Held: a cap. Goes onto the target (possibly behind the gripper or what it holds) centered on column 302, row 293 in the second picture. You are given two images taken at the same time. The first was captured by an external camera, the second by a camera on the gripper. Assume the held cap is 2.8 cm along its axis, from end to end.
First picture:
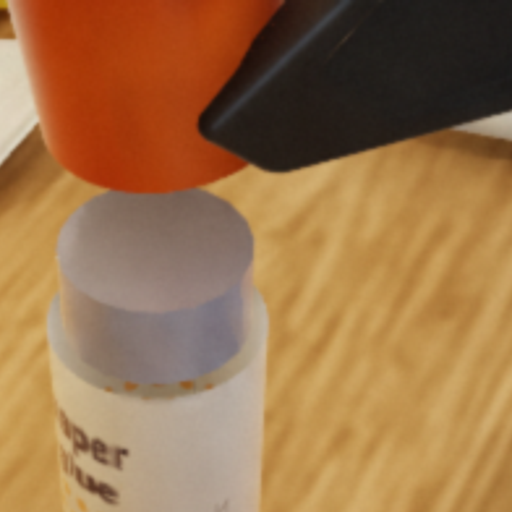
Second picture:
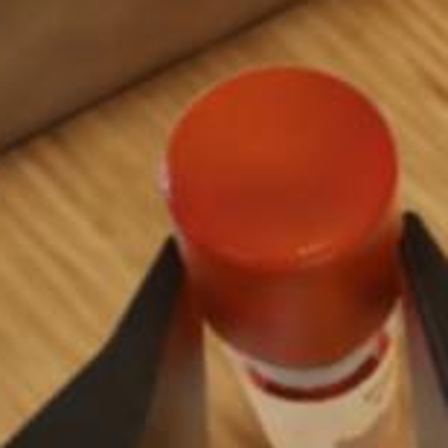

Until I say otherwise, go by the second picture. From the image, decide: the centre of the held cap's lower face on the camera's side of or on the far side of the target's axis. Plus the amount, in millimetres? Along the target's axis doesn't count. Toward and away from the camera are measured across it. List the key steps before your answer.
The second picture: lower end at [297, 269], target at [302, 293]
The first picture: lower end at [169, 105], target at [155, 244]
Let g be the gap along the axis, d the offset away from the second picture's camera, and s the offset to the right in the second picture
s ≈ -0.1 mm
In the second picture it looks 3.2 mm out along the axis: 0.28 g + 0.96 d = 3.2
In the first picture it looks 14.2 mm out along the axis: 0.75 g - 0.31 d + 0.58 s = 14.2
Solving: g = 18.2 mm, d = -2.0 mm
So: camera's side, 2.0 mm

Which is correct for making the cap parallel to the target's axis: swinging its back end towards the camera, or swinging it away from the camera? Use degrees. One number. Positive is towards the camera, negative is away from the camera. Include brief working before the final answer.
Lower end at [297, 269]
20 mm back along its center line: [287, 192]
If it were straight, that would be at [288, 216]
The difference has a component of 24.6 px away from the camera
At about 8.29 px/mm, that's 24.6 / 8.29 = 3.0 mm
Its back end leans asin(3.0 / 20) = 9° that way, so its lower end points towards the camera
So: 9

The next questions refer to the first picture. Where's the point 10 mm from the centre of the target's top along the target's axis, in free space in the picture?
[153, 173]

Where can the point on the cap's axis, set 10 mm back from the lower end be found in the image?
[154, 27]

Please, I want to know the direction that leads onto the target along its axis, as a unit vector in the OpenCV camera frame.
[-0.01, 0.70, 0.71]

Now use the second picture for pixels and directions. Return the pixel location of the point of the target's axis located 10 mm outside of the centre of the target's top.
[298, 272]

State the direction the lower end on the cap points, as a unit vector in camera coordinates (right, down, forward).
[0.06, 0.53, 0.84]

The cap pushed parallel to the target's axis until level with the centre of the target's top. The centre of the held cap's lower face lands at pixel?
[304, 308]

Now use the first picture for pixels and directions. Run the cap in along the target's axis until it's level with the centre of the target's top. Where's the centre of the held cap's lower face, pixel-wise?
[172, 238]
